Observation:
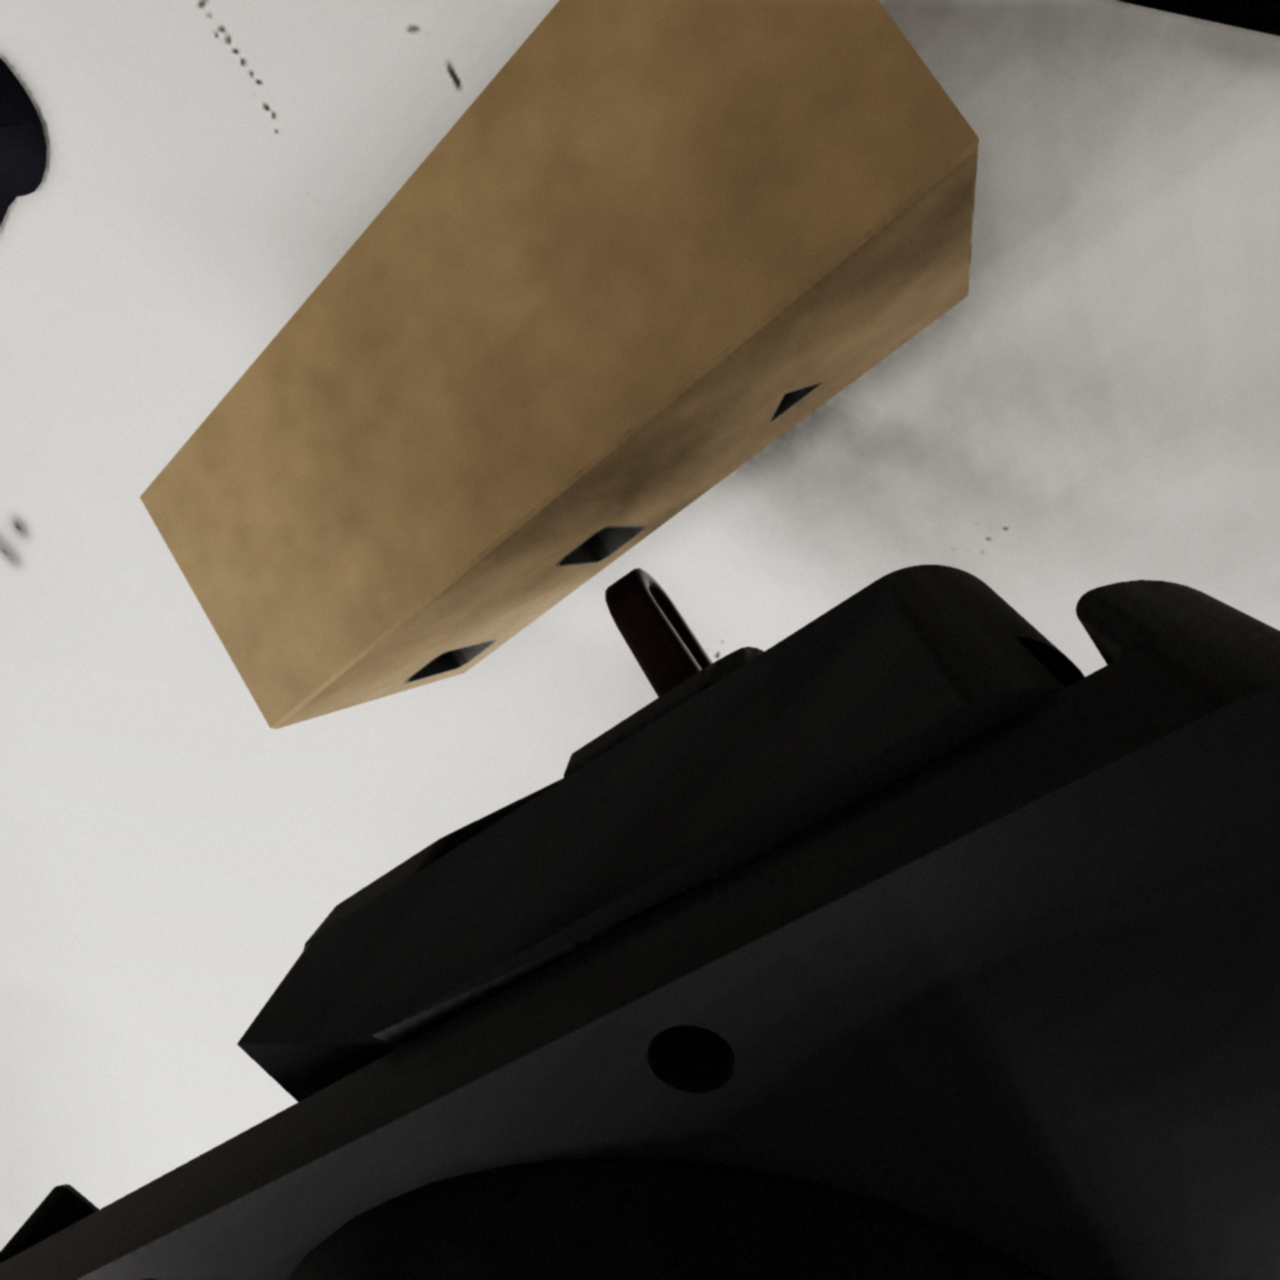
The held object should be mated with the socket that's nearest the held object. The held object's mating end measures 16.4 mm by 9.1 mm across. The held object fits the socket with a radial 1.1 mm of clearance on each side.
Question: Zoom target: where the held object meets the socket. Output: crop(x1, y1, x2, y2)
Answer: crop(480, 480, 690, 690)
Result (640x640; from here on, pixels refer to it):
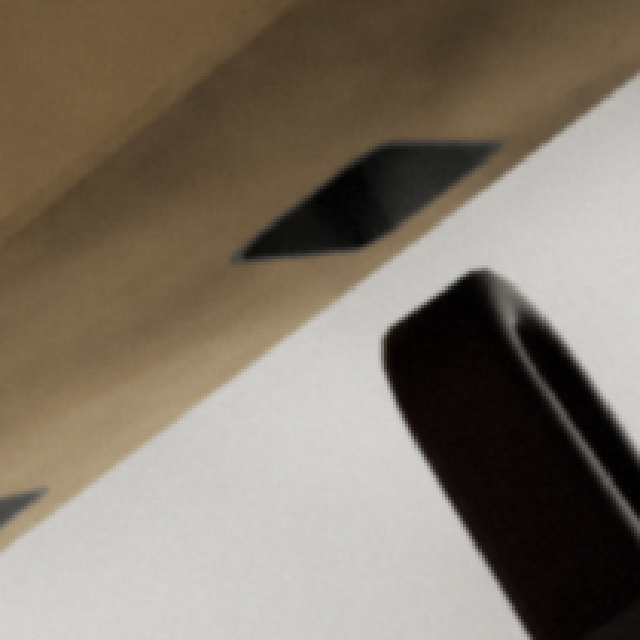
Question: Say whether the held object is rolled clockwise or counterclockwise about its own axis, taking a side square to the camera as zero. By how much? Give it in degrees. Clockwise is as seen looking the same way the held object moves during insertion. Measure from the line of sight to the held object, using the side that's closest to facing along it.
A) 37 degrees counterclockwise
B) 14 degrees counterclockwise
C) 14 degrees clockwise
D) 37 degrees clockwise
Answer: B
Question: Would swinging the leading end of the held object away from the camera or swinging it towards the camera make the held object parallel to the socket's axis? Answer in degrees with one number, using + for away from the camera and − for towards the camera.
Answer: -1
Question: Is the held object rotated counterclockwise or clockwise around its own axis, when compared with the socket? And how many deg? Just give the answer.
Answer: Clockwise, 8 degrees
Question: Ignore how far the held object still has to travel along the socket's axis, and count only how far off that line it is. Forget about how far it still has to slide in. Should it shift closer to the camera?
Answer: Yes
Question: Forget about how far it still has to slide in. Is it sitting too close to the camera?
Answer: No
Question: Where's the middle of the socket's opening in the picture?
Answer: [372, 200]
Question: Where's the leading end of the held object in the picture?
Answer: [435, 295]
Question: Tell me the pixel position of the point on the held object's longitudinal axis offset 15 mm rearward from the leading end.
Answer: [567, 506]
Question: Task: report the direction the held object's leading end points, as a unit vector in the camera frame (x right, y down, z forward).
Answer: [-0.52, -0.84, 0.11]
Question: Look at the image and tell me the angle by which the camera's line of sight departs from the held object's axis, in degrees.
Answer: 79 degrees
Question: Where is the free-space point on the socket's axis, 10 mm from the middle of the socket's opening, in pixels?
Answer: [460, 341]
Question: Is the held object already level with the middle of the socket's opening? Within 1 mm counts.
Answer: No
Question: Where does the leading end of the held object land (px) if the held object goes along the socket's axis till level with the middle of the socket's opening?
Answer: [378, 205]
